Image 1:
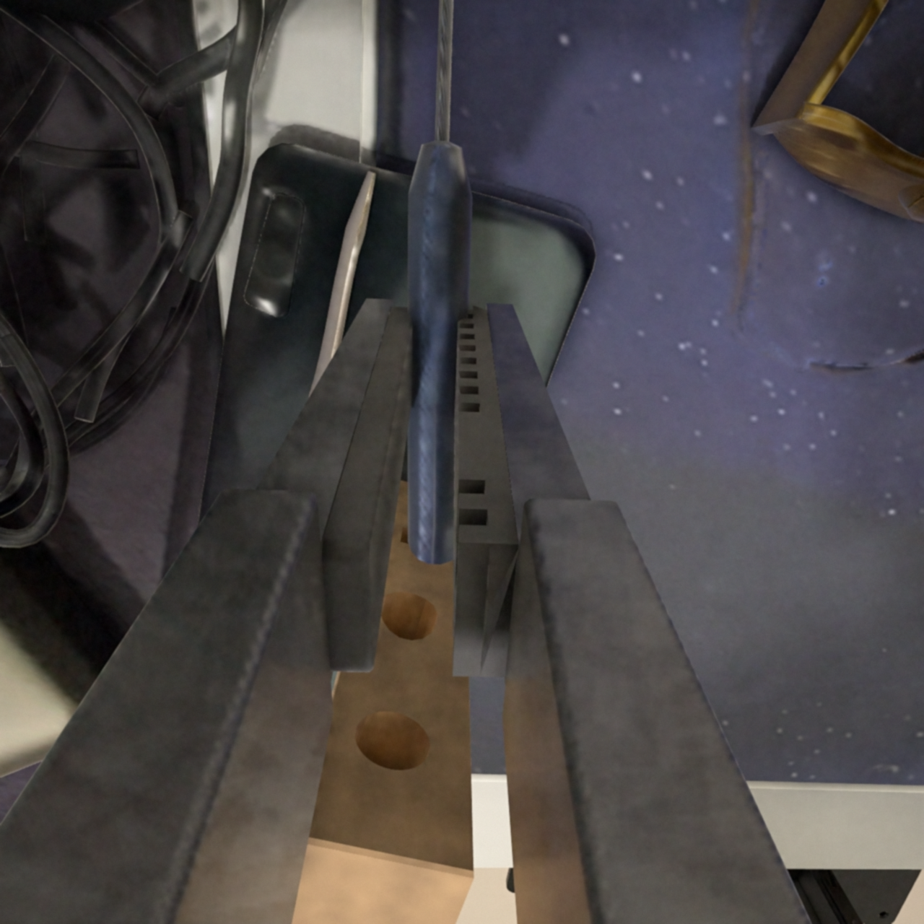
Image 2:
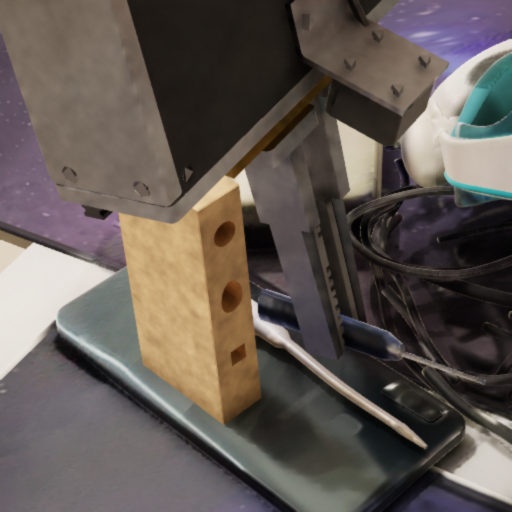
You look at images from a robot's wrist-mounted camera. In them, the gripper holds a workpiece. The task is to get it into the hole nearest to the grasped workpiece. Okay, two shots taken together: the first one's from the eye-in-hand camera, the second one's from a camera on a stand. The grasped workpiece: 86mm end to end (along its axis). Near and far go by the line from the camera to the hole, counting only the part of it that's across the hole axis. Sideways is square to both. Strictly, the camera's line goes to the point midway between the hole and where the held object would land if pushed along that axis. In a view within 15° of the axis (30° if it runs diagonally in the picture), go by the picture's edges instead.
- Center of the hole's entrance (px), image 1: (408, 614)
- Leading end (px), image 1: (436, 546)
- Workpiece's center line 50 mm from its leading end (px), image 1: (442, 184)
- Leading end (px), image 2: (262, 303)
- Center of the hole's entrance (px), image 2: (231, 296)
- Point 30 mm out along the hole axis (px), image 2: (290, 335)
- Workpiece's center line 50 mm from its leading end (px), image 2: (389, 346)
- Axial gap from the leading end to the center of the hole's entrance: 17 mm
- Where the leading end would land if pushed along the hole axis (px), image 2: (229, 281)
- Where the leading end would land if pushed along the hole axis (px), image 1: (407, 640)

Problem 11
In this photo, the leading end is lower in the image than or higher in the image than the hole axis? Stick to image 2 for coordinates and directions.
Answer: Higher

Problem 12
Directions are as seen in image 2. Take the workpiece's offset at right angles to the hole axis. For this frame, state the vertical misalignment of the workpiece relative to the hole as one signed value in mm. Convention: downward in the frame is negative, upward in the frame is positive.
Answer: +4 mm

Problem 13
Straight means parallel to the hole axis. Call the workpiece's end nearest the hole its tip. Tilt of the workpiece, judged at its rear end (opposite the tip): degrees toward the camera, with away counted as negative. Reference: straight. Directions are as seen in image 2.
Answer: -7°

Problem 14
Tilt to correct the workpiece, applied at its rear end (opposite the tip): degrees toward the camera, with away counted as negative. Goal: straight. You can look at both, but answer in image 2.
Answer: 7°

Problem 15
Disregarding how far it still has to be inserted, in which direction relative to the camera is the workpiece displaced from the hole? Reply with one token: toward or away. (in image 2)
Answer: toward

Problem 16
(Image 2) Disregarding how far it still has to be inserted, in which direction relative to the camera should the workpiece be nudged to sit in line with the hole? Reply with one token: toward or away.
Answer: away

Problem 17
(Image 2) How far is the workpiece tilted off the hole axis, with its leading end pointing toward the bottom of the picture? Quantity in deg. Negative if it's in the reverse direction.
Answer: 13

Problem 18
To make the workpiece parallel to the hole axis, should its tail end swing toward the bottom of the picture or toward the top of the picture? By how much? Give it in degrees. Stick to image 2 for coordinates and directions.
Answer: Down, 13°
